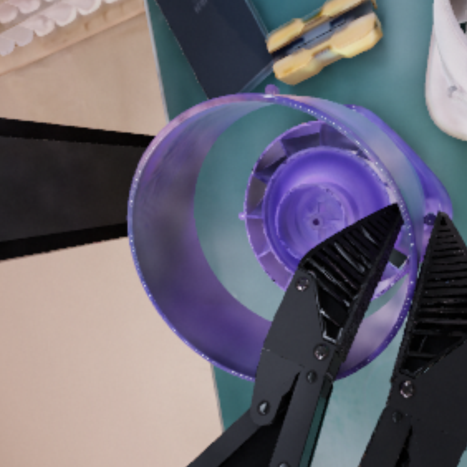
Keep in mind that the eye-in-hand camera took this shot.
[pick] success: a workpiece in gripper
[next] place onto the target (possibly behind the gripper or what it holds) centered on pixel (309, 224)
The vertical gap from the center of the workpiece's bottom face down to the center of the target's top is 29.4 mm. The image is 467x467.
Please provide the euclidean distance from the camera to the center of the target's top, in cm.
19.7 cm
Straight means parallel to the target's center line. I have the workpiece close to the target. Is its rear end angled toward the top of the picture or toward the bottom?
Bottom
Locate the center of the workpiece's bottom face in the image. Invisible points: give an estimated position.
[297, 228]
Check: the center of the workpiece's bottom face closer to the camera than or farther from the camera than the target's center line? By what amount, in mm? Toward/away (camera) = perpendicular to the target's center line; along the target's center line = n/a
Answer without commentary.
Closer, 7.6 mm
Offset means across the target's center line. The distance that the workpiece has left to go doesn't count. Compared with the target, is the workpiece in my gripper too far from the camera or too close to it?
It's too close to the camera.
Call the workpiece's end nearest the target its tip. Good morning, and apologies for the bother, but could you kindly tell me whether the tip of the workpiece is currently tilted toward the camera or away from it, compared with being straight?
Away
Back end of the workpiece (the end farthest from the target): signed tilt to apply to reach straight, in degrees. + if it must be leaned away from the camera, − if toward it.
7°
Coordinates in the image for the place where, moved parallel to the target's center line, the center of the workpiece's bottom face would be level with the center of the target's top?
[320, 220]
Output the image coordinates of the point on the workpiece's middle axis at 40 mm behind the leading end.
[267, 254]
